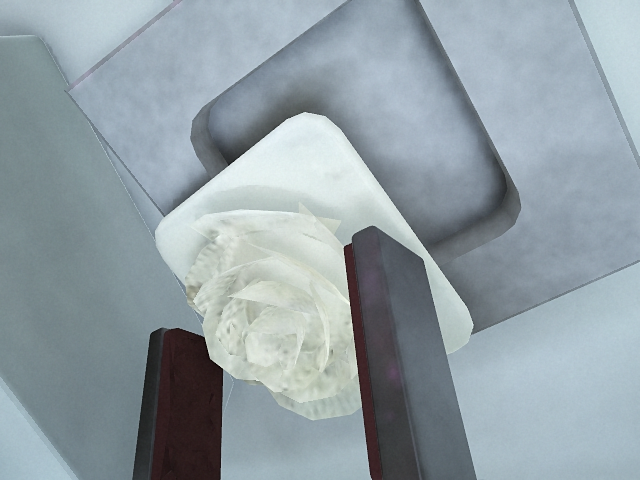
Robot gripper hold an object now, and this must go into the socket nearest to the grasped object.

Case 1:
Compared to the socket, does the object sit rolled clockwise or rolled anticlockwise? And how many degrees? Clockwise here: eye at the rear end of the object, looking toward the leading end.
anticlockwise, 4°
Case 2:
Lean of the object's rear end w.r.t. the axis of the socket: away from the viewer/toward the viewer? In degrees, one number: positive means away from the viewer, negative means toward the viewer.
8
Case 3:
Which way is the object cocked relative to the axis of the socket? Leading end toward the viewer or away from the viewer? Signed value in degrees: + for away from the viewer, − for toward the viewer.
-8
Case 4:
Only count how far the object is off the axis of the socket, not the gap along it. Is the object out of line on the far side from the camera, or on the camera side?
On the far side from the camera, 23.9 mm.
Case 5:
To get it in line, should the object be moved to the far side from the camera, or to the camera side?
To the camera side, 23.9 mm.
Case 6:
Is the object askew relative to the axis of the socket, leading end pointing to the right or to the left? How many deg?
right, 11°
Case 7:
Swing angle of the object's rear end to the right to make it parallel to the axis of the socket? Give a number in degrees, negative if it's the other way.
11
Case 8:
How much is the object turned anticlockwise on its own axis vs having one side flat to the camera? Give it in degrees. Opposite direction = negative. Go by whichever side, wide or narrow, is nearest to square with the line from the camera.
-25
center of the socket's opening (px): (349, 174)
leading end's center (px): (301, 278)
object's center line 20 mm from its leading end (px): (269, 330)
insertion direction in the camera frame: [0.10, -0.41, 0.91]
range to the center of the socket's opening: 12.5 cm
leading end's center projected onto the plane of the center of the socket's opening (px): (308, 254)
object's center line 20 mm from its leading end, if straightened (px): (288, 324)
